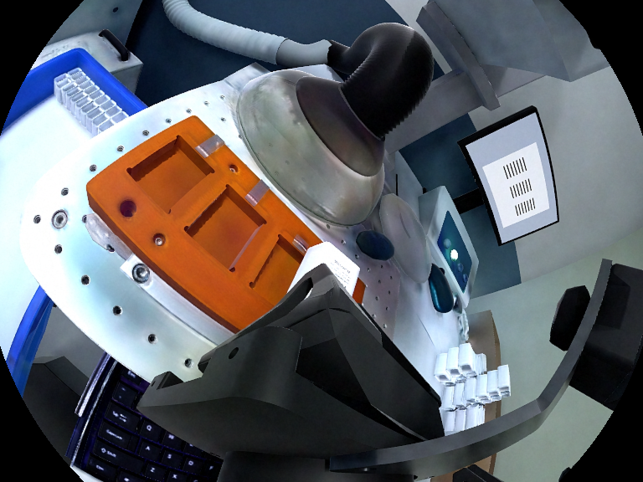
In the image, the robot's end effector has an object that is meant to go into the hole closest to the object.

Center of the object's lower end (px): x=312, y=289
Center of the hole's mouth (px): x=285, y=275
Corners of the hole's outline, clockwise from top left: x=279, y=232, x=315, y=266, x=293, y=320, x=247, y=285
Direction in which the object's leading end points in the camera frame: [-0.62, 0.23, 0.75]
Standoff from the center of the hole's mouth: 11 mm
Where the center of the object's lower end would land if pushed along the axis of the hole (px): x=301, y=292

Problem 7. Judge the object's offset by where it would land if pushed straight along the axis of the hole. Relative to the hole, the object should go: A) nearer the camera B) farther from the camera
A

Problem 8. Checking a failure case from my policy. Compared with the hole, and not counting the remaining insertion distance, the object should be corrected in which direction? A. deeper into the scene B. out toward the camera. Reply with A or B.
B

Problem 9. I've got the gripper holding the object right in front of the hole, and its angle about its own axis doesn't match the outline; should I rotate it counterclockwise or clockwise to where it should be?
Rotate it 4° clockwise.

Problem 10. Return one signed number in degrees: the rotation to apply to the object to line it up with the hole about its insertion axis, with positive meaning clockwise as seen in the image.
4

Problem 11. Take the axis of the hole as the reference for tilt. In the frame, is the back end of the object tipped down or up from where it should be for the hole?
down

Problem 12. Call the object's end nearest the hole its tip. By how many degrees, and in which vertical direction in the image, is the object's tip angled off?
5° up

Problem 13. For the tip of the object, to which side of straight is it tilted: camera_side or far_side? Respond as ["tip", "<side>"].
["tip", "far_side"]

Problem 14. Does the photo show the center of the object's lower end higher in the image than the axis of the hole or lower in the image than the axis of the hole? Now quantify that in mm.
15 mm lower

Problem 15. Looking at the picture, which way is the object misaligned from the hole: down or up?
Down
